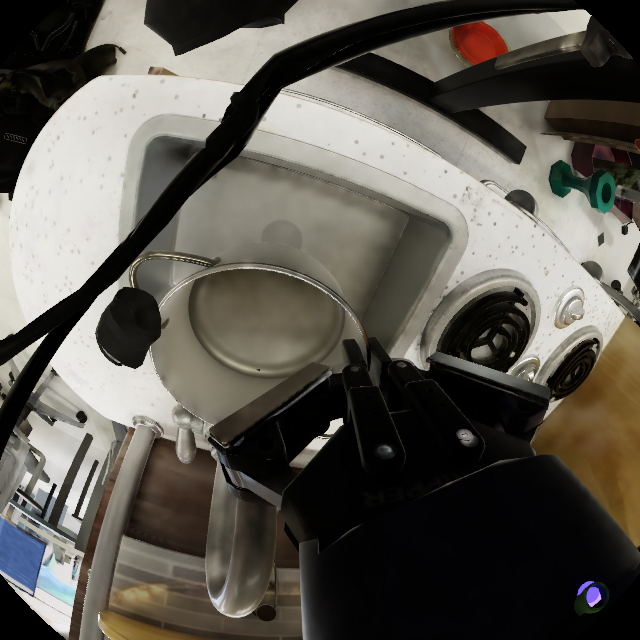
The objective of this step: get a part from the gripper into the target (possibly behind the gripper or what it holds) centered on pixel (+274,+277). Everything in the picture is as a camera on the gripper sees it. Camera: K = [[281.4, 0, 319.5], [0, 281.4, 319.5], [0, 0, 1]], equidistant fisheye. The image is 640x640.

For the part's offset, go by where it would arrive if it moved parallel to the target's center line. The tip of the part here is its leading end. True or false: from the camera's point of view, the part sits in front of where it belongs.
False

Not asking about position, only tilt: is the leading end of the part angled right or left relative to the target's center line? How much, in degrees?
Left, 1°

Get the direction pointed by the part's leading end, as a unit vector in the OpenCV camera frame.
[-0.06, -0.54, 0.84]

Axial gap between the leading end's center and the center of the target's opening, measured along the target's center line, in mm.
7 mm

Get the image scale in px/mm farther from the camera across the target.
1.3

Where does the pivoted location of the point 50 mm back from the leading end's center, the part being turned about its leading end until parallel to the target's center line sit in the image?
[256, 360]

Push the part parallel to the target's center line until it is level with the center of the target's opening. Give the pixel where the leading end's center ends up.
[266, 310]

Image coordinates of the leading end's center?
[265, 315]

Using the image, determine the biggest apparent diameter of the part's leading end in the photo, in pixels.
138 px

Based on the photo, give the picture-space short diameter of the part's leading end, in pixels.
118 px

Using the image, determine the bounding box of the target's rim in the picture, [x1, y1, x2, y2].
[133, 133, 458, 385]
